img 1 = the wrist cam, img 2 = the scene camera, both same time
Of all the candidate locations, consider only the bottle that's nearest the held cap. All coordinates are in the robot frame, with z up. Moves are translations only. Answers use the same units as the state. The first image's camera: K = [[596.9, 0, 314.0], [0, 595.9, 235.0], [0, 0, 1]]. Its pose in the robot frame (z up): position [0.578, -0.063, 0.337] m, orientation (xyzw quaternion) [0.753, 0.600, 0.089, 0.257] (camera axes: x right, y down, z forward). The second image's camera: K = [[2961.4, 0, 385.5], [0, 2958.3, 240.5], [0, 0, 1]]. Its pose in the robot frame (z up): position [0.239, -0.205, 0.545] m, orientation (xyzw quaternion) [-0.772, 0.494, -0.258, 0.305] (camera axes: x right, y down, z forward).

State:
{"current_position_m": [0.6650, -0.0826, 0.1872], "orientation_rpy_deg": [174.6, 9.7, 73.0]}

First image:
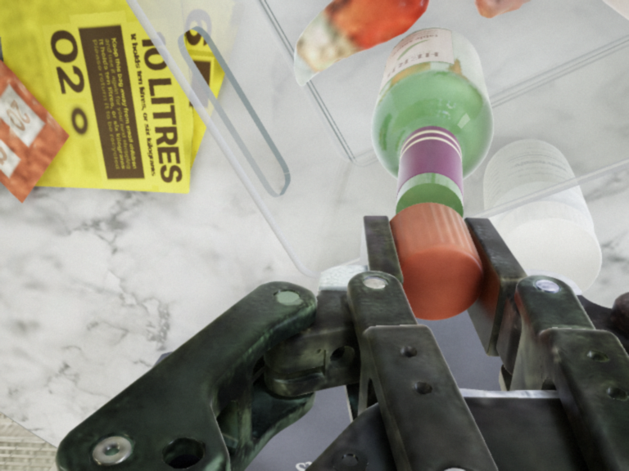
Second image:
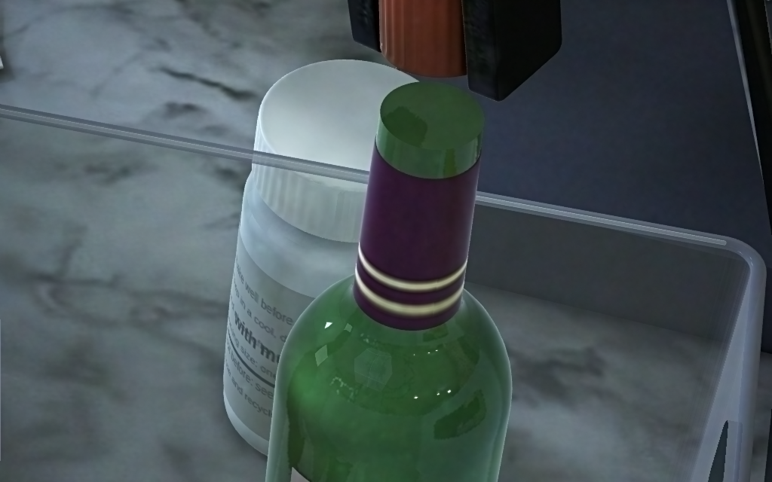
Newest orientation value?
[174.6, 9.7, 73.0]
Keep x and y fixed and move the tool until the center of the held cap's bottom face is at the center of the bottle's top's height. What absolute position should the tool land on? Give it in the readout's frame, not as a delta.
[0.6650, -0.0826, 0.1677]
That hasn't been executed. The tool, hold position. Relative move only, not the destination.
[0.0000, 0.0000, 0.0000]
